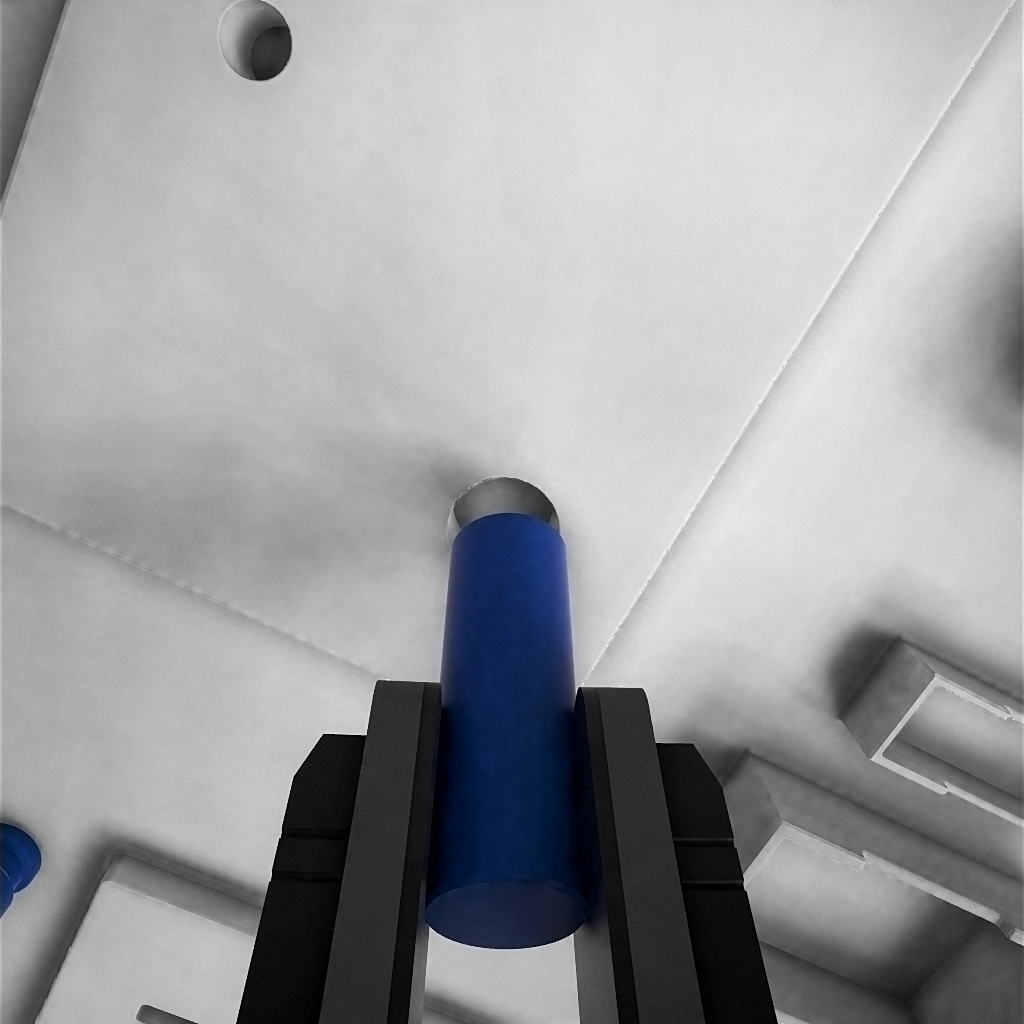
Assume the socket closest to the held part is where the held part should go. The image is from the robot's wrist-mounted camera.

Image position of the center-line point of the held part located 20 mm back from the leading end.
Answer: [507, 669]
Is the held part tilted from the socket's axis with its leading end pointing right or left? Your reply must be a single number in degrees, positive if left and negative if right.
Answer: -1
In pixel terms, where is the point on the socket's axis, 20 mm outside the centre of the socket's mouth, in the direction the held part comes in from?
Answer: [503, 583]
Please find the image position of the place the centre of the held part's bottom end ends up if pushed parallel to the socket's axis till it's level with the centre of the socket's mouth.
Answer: [508, 527]
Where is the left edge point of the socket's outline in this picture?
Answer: [447, 532]
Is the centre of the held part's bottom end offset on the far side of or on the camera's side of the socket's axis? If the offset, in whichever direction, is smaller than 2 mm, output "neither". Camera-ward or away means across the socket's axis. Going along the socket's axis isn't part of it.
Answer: neither
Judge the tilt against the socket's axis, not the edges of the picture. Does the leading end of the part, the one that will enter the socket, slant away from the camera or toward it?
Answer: toward
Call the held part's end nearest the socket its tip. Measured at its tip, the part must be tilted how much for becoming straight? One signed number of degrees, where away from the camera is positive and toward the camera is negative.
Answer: +23°
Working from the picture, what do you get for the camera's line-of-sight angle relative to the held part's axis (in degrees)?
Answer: 45
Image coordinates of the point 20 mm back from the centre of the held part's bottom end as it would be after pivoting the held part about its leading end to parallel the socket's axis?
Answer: [510, 615]
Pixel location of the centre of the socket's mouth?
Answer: [503, 531]
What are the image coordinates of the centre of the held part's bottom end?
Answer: [508, 553]
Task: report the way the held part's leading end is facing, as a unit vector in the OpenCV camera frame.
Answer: [0.01, -0.67, 0.75]
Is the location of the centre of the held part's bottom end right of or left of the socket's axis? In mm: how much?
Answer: 0.7 mm right
